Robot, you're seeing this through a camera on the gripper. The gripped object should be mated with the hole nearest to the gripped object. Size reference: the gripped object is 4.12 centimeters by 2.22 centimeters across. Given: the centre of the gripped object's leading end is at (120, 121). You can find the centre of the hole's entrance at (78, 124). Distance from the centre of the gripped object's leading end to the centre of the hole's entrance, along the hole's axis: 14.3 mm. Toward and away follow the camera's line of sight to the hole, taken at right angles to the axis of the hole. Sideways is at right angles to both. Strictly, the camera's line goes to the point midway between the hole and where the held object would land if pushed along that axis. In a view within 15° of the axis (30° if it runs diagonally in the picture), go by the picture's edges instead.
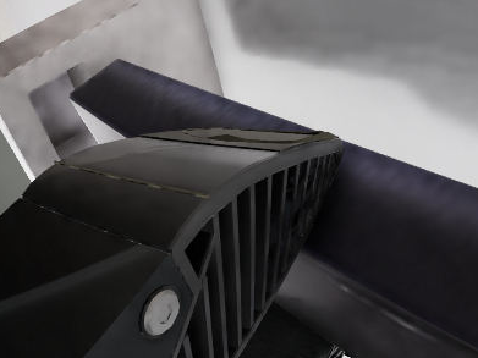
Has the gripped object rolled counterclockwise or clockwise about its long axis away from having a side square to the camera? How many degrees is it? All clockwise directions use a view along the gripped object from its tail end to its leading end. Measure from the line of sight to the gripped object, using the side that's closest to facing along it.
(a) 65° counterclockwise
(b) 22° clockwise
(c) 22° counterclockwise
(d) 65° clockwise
b
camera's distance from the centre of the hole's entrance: 16.8 cm
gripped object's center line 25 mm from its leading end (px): (155, 143)
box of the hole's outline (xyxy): [26, 60, 122, 183]
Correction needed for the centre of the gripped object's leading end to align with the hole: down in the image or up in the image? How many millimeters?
10.4 mm down
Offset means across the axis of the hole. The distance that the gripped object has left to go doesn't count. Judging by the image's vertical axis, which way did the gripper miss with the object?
Up
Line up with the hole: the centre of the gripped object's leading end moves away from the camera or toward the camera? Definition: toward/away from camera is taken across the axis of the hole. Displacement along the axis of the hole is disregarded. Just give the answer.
toward
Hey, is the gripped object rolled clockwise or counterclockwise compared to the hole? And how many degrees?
7° counterclockwise
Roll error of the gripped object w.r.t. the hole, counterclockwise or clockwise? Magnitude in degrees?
7° counterclockwise
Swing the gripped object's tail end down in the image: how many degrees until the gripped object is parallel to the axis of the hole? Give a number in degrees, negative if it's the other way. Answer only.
+1
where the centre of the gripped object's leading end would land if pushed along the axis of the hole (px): (101, 108)
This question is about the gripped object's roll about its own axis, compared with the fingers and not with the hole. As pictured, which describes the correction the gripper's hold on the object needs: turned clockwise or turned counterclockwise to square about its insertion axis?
It needs to be turned clockwise.
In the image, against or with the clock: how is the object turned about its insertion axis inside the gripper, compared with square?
against the clock
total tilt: 6°
